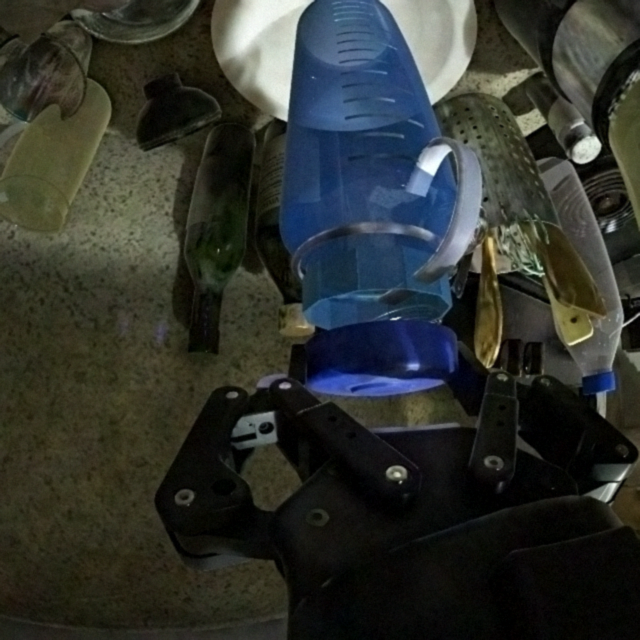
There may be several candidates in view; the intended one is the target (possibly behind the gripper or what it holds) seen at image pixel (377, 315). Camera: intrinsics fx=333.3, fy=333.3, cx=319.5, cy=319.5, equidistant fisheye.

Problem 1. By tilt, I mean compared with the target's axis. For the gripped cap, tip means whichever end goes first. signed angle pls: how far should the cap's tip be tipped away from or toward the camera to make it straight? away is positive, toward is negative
-5°
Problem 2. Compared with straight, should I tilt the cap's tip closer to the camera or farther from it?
Closer to the camera.
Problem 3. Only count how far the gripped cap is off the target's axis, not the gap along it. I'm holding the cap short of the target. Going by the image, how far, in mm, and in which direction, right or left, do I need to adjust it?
1.0 mm, left
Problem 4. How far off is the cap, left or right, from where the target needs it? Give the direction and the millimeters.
1.0 mm right
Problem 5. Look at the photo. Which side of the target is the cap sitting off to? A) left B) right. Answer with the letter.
B
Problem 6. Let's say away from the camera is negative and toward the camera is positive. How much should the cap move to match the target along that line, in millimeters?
+15.0 mm
